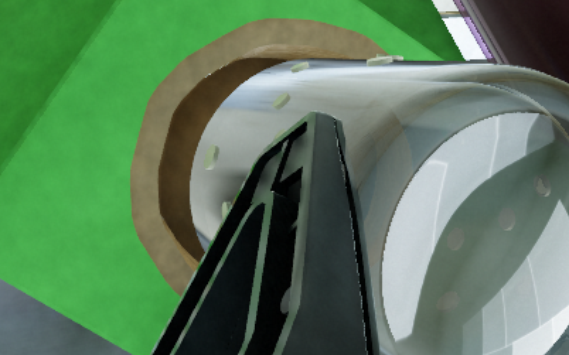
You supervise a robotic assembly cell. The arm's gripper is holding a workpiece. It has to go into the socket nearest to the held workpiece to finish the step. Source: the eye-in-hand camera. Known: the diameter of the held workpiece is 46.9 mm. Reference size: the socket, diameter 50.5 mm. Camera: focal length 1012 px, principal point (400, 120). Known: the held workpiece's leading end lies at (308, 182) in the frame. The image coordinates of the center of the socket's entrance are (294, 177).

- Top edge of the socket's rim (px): (294, 42)

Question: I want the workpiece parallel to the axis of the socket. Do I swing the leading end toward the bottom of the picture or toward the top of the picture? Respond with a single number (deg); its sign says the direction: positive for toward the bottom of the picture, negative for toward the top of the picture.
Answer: 6
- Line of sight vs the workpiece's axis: 25°

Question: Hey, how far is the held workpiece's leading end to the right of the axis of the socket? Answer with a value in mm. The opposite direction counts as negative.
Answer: 0
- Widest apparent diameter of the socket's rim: 270 px
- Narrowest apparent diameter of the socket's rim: 262 px

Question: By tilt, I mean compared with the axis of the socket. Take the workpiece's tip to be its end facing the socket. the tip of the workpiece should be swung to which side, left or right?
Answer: right

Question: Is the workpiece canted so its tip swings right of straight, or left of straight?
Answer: Left
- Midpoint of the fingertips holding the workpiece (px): (451, 219)
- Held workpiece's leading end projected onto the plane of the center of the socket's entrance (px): (294, 178)
